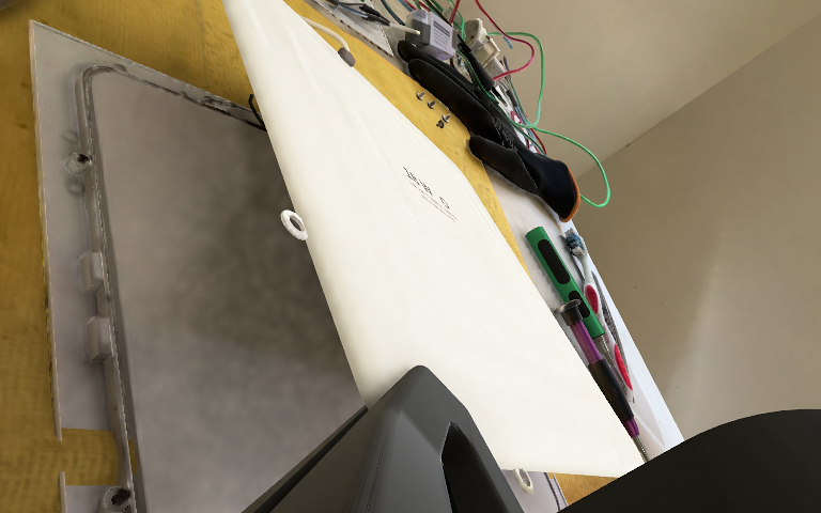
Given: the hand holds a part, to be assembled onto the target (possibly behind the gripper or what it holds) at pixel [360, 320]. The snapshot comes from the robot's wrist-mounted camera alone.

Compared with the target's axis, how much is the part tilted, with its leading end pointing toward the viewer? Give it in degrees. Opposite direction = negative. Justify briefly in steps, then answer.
Leading end at (442, 228)
10 mm back along its center line: (463, 212)
If it were straight, that would be at (462, 214)
The difference has a component of 2.0 px away from the viewer
At about 0.98 px/mm, that's 2.0 / 0.98 = 2.0 mm
Its back end leans asin(2.0 / 10) = 12° that way, so its leading end points toward the viewer
Answer: 12
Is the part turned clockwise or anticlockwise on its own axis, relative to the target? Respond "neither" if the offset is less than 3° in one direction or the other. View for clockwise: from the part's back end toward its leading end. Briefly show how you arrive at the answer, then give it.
Across its leading end, its midline runs from (358, 76) to (590, 494)
Matched to the target, that would run from (342, 62) to (601, 491)
So it's rolled about 7° clockwise
Answer: clockwise
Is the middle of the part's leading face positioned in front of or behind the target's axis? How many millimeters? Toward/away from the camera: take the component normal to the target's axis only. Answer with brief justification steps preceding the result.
Leading end at (442, 228), target at (360, 320)
Gap along the axis ≈ 45.8 mm
Pushed straight on, it lands at (362, 287)
Its miss has a component of 21.5 px away from the viewer
Scale that way ≈ 1.42 px/mm
Offset = 21.5 / 1.42 = 15.1 mm
Answer: behind, 15.1 mm
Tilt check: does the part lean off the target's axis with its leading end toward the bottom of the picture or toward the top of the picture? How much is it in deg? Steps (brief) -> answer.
Leading end at (442, 228)
10 mm back along its center line: (463, 212)
If it were straight, that would be at (462, 214)
The difference has a component of 0.7 px toward the top of the picture
At about 2.65 px/mm, that's 0.7 / 2.65 = 0.3 mm
Its back end leans asin(0.3 / 10) = 2° that way, so its leading end points toward the bottom of the picture
Answer: down, 2°
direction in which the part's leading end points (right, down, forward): [-0.76, 0.59, 0.28]
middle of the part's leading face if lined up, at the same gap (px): (444, 261)
